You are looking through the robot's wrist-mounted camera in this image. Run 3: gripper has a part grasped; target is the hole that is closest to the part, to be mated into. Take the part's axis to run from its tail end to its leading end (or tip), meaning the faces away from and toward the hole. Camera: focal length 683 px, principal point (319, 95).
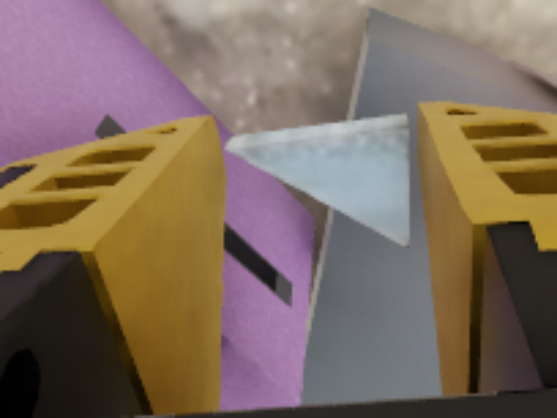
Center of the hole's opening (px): (203, 216)
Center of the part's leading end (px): (322, 196)
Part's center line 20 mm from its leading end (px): (391, 133)
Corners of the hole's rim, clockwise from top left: (124, 132), (278, 272), (275, 293), (115, 150)
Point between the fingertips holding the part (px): (318, 145)
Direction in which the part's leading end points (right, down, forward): [-0.61, 0.63, 0.48]
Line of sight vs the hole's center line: 56.3°
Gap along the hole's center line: 25 mm
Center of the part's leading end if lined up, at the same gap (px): (296, 156)
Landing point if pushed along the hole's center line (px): (227, 253)
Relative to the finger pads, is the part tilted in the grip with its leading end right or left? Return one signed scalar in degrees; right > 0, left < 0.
-42.9
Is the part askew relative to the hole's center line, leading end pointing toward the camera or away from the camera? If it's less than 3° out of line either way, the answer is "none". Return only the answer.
Away
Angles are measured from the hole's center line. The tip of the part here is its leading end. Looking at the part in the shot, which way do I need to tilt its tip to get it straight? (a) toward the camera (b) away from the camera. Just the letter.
a
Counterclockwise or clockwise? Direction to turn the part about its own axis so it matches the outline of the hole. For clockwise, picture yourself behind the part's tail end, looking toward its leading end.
Clockwise
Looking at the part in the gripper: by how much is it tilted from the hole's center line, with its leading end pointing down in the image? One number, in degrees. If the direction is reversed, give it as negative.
9.5
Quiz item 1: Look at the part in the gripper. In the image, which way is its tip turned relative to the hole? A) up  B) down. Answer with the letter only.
B
